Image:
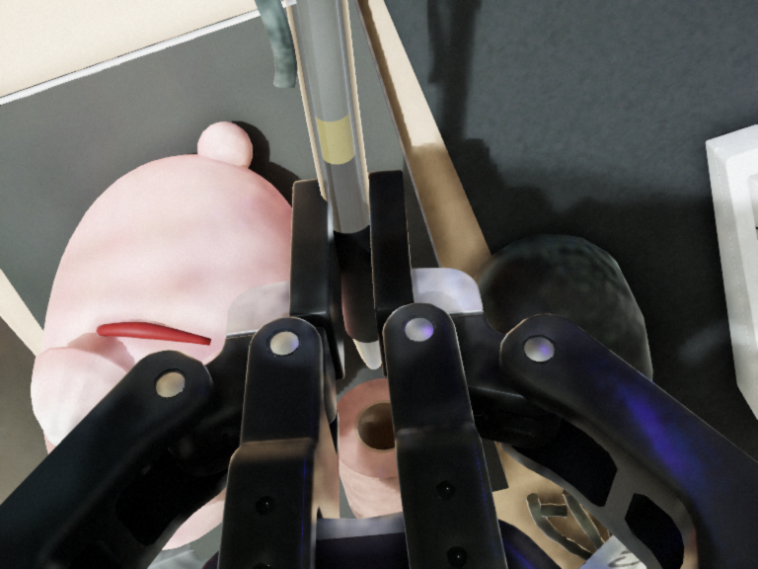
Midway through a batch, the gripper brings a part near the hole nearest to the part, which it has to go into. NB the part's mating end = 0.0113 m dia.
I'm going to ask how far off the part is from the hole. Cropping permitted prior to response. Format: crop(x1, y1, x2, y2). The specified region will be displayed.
crop(230, 270, 450, 490)
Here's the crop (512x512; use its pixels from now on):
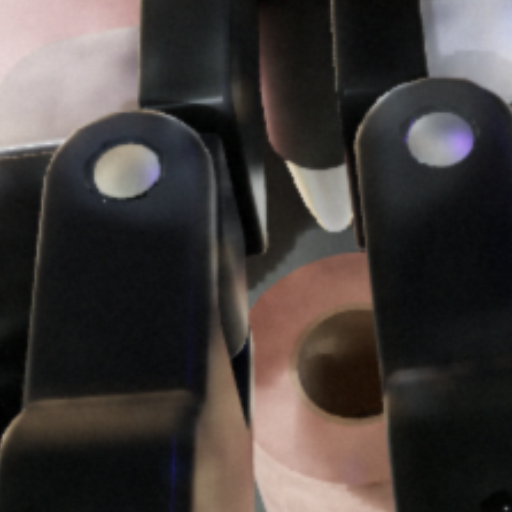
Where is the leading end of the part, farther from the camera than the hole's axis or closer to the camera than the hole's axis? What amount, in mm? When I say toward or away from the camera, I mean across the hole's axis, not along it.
farther, 1.5 mm
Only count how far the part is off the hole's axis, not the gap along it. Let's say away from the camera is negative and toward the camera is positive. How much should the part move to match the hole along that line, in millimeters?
+1.5 mm
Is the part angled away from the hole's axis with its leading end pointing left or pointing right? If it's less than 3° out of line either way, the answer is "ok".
ok
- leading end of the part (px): (335, 218)
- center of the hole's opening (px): (357, 362)
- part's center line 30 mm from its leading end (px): (310, 53)
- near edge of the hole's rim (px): (368, 417)
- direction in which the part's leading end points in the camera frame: [0.08, 0.63, 0.77]
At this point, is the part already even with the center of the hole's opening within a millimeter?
no
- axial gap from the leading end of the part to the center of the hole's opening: 30.8 mm
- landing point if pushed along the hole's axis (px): (360, 351)
